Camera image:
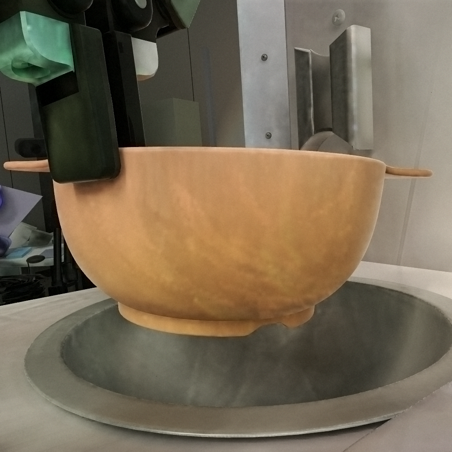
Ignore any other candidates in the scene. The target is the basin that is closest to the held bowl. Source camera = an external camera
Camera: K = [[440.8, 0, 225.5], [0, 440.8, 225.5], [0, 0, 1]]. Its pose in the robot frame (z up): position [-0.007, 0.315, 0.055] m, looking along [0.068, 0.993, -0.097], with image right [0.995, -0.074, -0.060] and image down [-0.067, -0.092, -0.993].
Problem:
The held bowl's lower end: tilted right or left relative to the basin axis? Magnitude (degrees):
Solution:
Left, 4.3°

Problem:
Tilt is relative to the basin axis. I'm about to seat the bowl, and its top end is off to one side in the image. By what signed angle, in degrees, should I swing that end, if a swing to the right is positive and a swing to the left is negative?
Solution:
-4.3°

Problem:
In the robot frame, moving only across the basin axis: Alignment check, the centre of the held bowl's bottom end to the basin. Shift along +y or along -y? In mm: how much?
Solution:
-y, 1 mm

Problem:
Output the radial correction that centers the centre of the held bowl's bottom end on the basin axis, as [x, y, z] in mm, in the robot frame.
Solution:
[13.9, -0.9, 0.0]

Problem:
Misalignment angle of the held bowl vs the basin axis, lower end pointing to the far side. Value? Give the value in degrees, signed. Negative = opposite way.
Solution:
-1.3

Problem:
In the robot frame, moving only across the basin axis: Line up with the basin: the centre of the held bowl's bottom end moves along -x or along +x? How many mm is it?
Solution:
+x, 14 mm
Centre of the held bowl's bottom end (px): (216, 306)
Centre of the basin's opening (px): (252, 317)
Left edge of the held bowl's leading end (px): (121, 305)
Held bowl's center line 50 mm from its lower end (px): (218, 179)
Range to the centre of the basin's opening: 17.9 cm
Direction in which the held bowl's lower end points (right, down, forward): [-0.02, 1.00, 0.07]
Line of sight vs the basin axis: 72.5°
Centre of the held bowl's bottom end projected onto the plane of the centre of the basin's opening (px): (217, 319)
